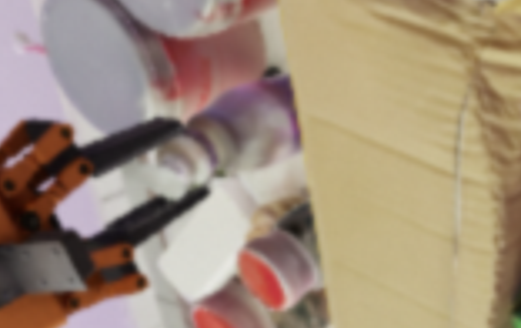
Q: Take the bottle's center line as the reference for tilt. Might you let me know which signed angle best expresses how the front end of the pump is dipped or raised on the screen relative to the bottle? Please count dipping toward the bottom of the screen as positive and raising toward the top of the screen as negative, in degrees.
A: -14°
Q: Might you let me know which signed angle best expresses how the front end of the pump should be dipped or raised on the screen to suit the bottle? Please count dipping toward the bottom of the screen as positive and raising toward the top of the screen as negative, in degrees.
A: +14°
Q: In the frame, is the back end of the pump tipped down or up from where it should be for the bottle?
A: down
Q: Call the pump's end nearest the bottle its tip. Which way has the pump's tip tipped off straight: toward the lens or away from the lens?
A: Away from the lens, by 15°.
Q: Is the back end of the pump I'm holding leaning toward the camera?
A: Yes.
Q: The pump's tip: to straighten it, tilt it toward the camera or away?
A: Toward, by 15°.
